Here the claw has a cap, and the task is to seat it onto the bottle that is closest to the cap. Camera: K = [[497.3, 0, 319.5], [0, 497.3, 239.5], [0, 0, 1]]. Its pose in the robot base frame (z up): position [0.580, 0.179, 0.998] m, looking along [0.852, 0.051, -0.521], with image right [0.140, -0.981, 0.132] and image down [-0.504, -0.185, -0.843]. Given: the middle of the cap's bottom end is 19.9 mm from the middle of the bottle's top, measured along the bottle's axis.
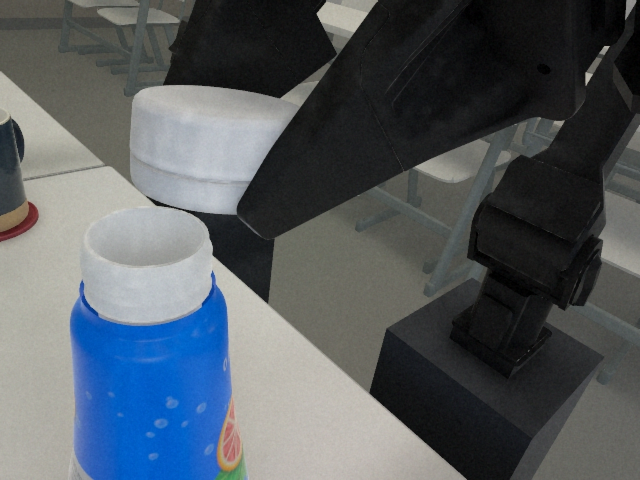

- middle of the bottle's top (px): [147, 234]
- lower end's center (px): [219, 184]
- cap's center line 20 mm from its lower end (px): [225, 101]
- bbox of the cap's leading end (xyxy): [131, 159, 302, 216]
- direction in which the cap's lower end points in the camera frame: [-0.14, 0.90, 0.41]
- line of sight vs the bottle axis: 58°
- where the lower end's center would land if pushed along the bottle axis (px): [217, 251]
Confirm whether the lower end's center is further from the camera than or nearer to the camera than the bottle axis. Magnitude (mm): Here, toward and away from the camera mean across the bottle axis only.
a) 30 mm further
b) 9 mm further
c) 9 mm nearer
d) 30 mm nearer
c
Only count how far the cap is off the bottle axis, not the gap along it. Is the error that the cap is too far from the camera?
No
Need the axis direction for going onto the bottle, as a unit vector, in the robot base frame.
[0.00, 0.00, -1.00]
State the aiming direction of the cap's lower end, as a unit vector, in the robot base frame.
[-0.13, 0.00, -0.99]
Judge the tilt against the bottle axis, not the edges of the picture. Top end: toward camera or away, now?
away
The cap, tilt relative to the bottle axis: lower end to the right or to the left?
left
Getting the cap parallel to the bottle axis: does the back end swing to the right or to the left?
left
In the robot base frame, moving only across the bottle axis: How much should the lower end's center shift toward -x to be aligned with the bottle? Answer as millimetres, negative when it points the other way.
-2
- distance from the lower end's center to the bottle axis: 20 mm
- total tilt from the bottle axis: 7°
